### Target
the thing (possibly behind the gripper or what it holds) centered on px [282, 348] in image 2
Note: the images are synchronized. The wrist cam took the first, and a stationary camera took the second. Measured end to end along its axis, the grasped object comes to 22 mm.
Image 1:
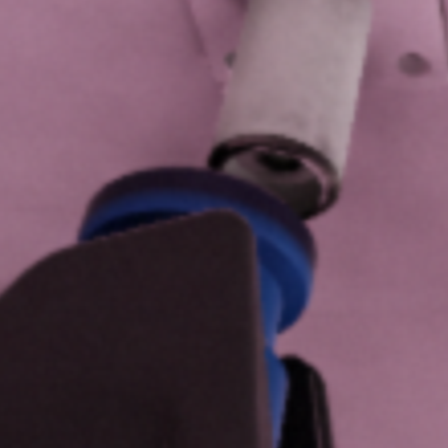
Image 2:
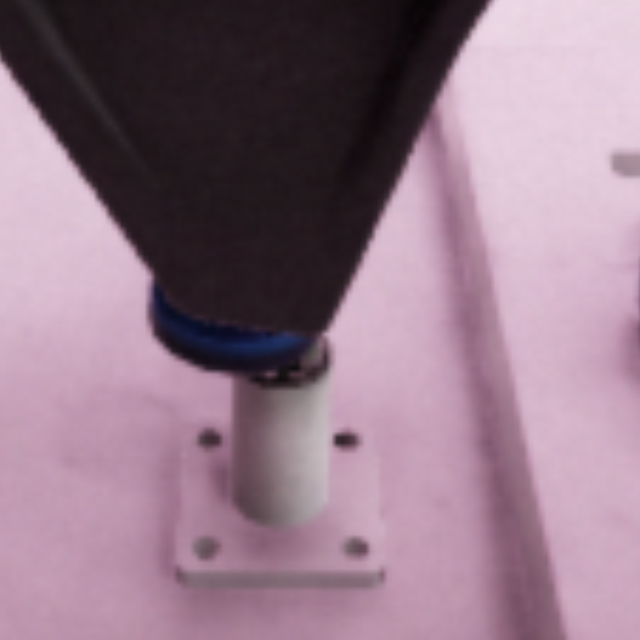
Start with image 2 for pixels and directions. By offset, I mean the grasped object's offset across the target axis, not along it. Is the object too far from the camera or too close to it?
Too close to the camera, by 0.8 mm.

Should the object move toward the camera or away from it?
away

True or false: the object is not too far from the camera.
True

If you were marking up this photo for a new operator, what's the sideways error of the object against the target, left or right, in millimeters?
Left, 3.9 mm

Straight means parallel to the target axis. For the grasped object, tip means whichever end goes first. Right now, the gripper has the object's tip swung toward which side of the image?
Left
